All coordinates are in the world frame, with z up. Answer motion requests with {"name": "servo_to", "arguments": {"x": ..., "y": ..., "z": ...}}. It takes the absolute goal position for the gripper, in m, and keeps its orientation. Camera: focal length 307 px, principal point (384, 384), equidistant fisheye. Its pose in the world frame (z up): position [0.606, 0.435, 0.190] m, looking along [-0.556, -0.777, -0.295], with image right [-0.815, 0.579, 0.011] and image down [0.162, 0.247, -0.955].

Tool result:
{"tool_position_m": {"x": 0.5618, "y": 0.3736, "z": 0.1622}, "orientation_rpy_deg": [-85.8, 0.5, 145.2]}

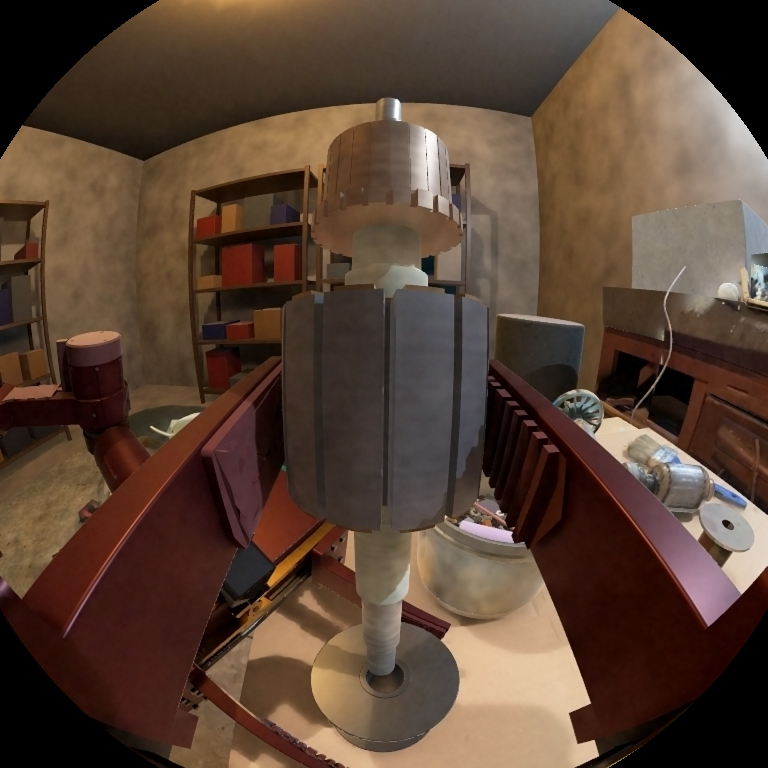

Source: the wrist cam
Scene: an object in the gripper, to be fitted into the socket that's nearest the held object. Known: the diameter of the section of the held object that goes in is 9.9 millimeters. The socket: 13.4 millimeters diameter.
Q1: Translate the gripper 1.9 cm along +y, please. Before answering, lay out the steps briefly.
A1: Now at {"x": 0.5618, "y": 0.3736, "z": 0.1622}
Move by {"x": 0.0000, "y": 0.0190, "z": 0.0000}
x: 0.5618 + 0.0000 = 0.5618
y: 0.3736 + 0.0190 = 0.3926
z: 0.1622 + 0.0000 = 0.1622
Final answer: {"name": "servo_to", "arguments": {"x": 0.5618, "y": 0.3926, "z": 0.1622}}
